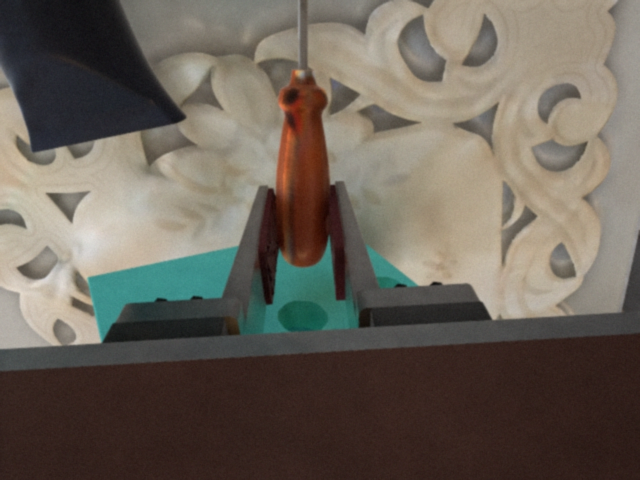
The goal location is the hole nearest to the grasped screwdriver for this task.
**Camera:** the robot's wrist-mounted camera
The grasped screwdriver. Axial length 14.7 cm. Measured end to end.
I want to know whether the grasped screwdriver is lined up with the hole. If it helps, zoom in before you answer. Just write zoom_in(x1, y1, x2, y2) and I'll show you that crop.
zoom_in(170, 70, 500, 400)
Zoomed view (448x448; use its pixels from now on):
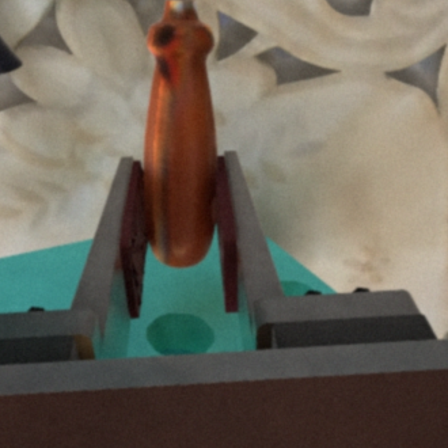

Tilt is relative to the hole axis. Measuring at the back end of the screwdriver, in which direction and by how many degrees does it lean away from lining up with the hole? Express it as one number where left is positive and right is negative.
+5°

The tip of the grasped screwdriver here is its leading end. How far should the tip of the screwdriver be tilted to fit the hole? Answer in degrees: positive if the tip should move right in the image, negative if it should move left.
-5°

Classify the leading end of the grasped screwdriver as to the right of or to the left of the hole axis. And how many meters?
Left, 0.0021 m

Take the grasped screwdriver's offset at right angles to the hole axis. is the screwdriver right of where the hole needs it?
no

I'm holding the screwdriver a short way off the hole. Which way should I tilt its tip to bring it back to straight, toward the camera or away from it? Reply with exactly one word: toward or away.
away

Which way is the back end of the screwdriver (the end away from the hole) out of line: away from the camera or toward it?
Away from the camera

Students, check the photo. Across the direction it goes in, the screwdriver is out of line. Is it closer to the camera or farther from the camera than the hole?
Closer

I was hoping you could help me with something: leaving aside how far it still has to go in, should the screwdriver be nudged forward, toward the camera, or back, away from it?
back

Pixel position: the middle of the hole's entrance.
x=180, y=334

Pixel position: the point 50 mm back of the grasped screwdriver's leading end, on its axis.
x=180, y=85

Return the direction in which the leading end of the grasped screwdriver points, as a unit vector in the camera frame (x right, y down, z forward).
[-0.02, 0.92, 0.40]

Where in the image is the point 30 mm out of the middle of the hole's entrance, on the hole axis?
x=188, y=255

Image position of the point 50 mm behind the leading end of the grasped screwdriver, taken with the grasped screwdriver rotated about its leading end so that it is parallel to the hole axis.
x=196, y=91

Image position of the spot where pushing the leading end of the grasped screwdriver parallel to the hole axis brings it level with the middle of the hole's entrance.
x=173, y=339

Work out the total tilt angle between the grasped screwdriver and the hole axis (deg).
8 degrees
